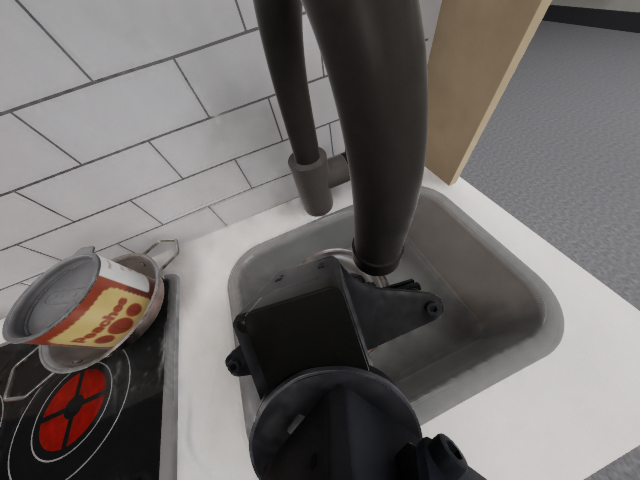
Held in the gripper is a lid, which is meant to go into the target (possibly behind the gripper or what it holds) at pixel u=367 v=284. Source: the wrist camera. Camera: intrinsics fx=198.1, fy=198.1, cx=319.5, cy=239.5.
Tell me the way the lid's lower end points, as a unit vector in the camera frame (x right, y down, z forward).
[0.25, 0.44, 0.87]
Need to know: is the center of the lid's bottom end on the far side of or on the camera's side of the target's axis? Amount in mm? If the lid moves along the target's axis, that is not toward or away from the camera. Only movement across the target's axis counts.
13 mm to the camera's side
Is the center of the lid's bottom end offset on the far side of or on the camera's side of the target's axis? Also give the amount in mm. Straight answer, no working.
13 mm to the camera's side
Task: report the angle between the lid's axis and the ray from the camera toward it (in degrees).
14
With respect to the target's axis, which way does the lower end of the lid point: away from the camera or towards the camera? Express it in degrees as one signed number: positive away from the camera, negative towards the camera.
6
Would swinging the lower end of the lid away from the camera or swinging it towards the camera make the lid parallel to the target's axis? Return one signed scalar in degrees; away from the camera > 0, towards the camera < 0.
-6
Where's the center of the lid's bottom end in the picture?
(334, 299)
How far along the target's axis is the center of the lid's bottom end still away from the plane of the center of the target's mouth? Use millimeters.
6 mm
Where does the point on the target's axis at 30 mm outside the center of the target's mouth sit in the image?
(368, 269)
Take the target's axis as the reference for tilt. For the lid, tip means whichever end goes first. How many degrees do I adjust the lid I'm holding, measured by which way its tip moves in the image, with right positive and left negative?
-5°
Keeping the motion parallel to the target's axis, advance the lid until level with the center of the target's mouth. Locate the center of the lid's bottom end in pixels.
(335, 301)
